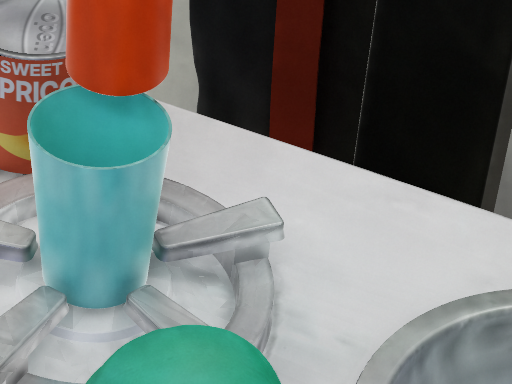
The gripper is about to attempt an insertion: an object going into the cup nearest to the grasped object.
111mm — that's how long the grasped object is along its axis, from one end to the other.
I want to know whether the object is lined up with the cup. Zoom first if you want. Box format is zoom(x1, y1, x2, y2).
zoom(0, 0, 310, 310)
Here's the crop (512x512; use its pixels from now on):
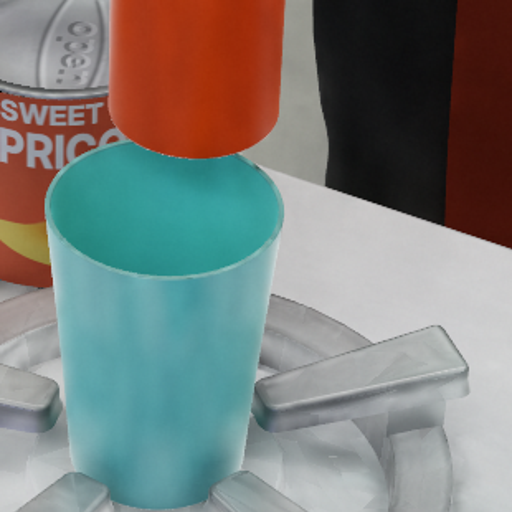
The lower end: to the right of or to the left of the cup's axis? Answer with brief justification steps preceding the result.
Lower end at (193, 110), cup at (165, 205)
Gap along the axis ≈ 14.7 mm
Pushed straight in, it lands at (191, 169)
Its miss has a component of 24.9 px to the right
Scale that way ≈ 4.89 px/mm
Offset = 24.9 / 4.89 = 5.1 mm
Answer: right
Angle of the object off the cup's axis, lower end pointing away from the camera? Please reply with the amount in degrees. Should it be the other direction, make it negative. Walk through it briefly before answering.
Lower end at (193, 110)
20 mm back along its center line: (196, 28)
If it were straight, that would be at (197, 27)
The difference has a component of 0.7 px nearer to the camera
At about 2.75 px/mm, that's 0.7 / 2.75 = 0.3 mm
Its upper end leans asin(0.3 / 20) = 1° that way, so its lower end points further from the camera
Answer: 1
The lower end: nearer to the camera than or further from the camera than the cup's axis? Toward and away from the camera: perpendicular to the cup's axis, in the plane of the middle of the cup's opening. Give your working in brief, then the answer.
Lower end at (193, 110), cup at (165, 205)
Gap along the axis ≈ 14.7 mm
Pushed straight in, it lands at (191, 169)
Its miss has a component of 37.4 px further from the camera
Scale that way ≈ 2.89 px/mm
Offset = 37.4 / 2.89 = 12.9 mm
Answer: further
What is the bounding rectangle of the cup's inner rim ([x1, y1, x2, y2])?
[51, 140, 277, 274]
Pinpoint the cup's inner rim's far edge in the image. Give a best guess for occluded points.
(167, 139)
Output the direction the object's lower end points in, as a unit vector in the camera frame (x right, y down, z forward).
[-0.08, 0.77, 0.64]
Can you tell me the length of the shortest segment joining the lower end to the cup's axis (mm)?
13.9 mm
